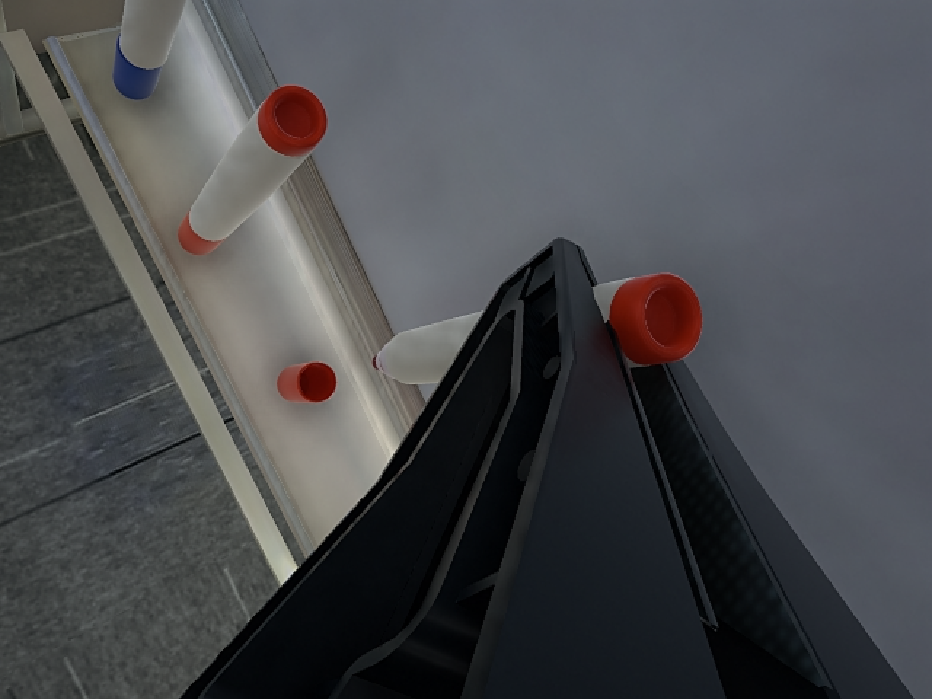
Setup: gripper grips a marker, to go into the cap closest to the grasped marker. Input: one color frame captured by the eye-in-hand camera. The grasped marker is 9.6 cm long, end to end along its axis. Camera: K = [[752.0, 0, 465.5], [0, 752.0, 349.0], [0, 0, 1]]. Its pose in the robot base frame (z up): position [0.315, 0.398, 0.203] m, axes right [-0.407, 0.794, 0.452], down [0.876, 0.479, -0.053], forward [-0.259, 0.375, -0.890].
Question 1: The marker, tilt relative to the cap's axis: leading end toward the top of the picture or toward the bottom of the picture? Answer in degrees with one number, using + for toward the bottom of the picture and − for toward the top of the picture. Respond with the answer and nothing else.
1.0

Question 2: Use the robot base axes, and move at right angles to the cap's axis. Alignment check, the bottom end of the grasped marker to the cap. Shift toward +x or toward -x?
+x

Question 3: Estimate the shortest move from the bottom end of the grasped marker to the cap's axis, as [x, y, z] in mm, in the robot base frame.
[5.6, -2.5, 0.0]

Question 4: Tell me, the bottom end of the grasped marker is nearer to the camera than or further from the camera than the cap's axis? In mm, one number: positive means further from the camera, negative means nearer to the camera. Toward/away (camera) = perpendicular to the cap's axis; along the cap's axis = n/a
5.1

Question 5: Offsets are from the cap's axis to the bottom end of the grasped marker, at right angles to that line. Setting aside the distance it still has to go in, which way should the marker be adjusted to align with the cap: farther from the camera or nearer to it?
Nearer

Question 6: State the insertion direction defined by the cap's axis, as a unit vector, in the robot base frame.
[0.00, 0.00, -1.00]
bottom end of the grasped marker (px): (375, 363)
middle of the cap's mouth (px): (317, 382)
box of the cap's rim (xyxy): [300, 364, 334, 399]
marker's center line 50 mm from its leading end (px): (479, 346)
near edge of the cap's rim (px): (299, 383)
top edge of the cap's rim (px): (315, 364)
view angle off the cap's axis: 15.7°
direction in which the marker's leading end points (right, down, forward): [-0.45, 0.07, 0.89]
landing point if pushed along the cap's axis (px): (335, 367)
